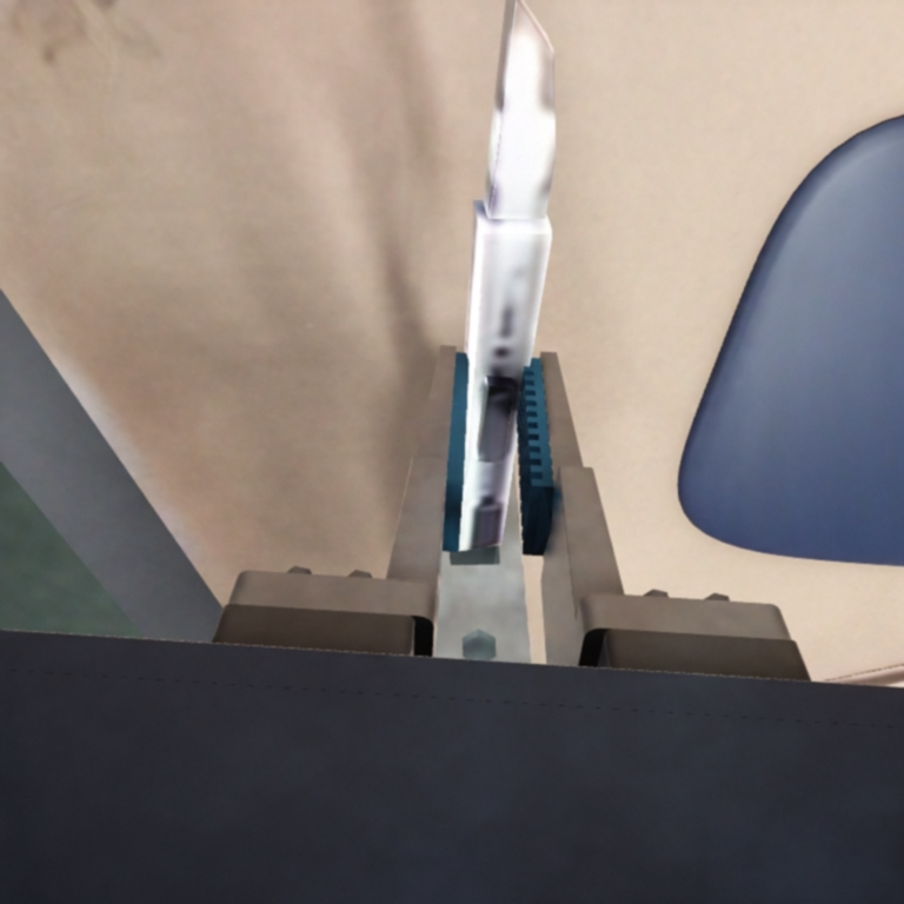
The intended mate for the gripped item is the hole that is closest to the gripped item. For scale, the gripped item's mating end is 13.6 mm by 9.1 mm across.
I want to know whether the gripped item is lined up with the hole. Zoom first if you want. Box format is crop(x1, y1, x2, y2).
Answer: crop(390, 430, 560, 600)
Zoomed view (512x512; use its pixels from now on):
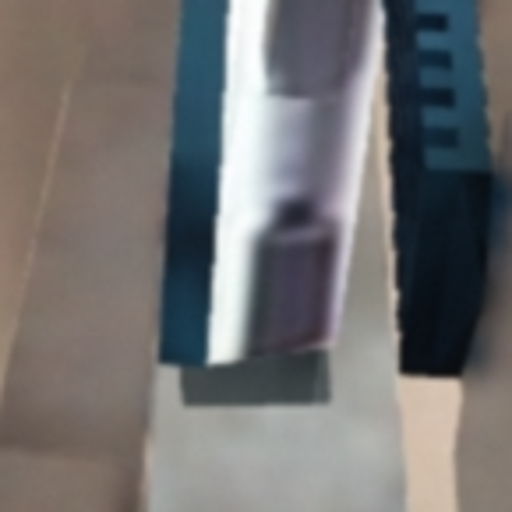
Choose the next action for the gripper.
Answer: Roll the gripped item 8.6° clockwise, as seen from its rear end. Then guide it straight in.
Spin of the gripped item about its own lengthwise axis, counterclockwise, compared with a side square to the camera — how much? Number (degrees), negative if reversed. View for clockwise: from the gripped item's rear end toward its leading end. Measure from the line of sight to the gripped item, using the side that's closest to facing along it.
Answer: 17.8
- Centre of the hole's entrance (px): [254, 357]
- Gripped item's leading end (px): [262, 323]
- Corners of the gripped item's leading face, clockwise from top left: [190, 294], [318, 276], [336, 352], [205, 371]
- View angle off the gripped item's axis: 27.7°
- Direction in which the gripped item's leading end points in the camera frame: [-0.03, 0.55, 0.83]
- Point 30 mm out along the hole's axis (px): [267, 208]
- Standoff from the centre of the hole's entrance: 6.8 mm
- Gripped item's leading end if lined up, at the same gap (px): [257, 326]
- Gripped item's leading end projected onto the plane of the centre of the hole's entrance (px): [259, 354]
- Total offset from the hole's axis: 0.7 mm
